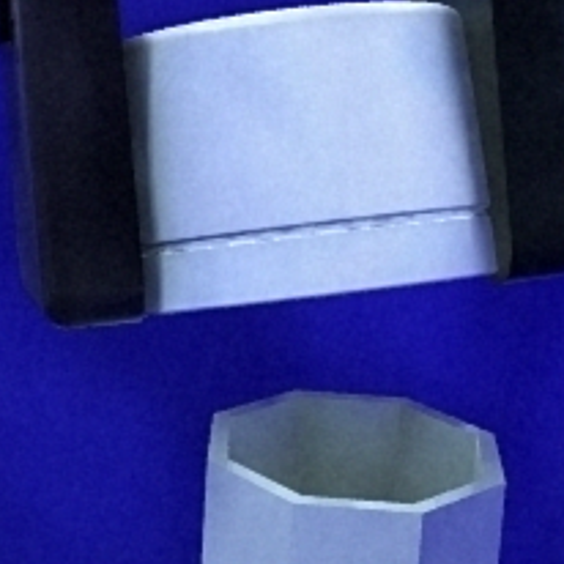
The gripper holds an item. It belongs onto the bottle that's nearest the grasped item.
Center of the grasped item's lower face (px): (305, 297)
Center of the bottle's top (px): (354, 447)
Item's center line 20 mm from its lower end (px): (273, 44)

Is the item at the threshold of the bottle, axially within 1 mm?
No
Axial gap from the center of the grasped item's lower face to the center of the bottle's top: 12.6 mm
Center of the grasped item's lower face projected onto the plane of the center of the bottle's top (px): (296, 448)

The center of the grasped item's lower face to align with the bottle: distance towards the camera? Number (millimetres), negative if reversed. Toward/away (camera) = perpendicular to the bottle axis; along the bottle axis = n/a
-1.3

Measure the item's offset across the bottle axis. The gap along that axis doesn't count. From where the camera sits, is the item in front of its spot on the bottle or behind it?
in front

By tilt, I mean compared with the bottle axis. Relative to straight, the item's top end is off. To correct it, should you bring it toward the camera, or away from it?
toward

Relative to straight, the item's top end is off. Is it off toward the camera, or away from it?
away

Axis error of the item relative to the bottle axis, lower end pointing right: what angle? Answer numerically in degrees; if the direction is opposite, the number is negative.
+11
